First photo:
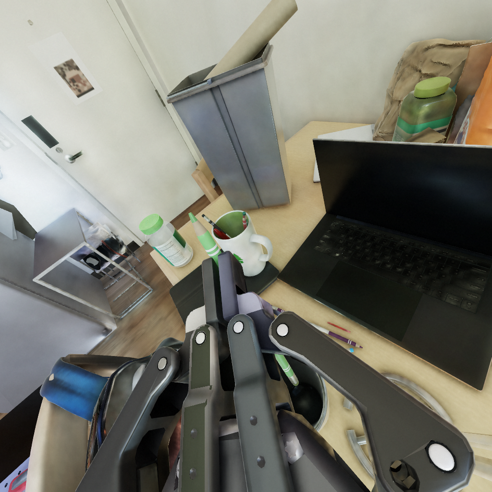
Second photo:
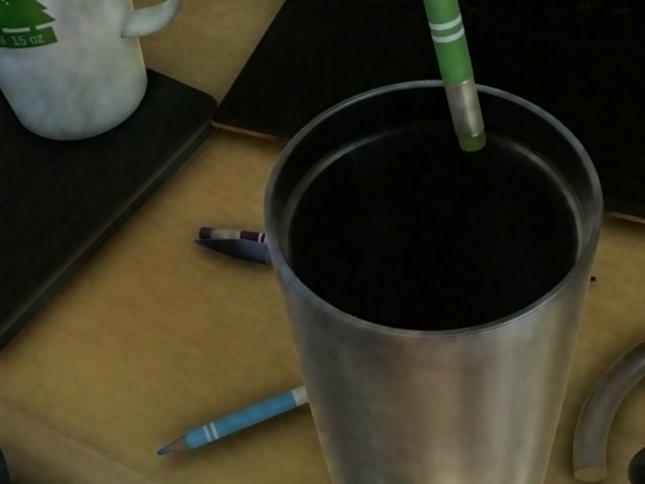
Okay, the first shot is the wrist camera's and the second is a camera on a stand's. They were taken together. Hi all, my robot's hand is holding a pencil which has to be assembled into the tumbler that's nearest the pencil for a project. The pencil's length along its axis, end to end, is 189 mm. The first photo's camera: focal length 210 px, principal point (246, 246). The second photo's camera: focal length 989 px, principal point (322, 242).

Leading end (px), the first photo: (295, 382)
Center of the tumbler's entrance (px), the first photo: (283, 389)
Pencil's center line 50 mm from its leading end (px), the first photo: (278, 355)
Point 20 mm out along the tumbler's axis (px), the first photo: (279, 387)
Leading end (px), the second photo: (473, 146)
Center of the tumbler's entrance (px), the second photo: (429, 194)
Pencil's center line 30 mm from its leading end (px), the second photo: (448, 33)
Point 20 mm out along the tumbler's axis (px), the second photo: (428, 134)
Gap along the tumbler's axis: 6 mm
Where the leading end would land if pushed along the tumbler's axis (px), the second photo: (473, 164)
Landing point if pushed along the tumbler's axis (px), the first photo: (296, 383)

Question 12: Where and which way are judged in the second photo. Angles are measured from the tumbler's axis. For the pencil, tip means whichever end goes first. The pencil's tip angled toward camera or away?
toward

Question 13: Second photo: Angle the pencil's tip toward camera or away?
away

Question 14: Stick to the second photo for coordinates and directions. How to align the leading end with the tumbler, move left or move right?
Left

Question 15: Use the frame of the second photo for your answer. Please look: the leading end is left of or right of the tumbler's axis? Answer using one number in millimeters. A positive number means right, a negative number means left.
10

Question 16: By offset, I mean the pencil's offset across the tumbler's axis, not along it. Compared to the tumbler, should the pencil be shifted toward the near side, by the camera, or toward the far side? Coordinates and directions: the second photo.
Toward the near side, 9 mm.

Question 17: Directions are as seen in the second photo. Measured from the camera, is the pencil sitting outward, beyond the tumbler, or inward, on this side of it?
Outward

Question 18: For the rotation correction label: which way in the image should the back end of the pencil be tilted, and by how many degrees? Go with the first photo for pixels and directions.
Right, 5.5°

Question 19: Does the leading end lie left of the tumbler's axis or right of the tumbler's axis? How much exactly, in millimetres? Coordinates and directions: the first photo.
Right, 13 mm

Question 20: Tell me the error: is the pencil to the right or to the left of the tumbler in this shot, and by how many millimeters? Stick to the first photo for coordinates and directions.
To the right, 13 millimeters
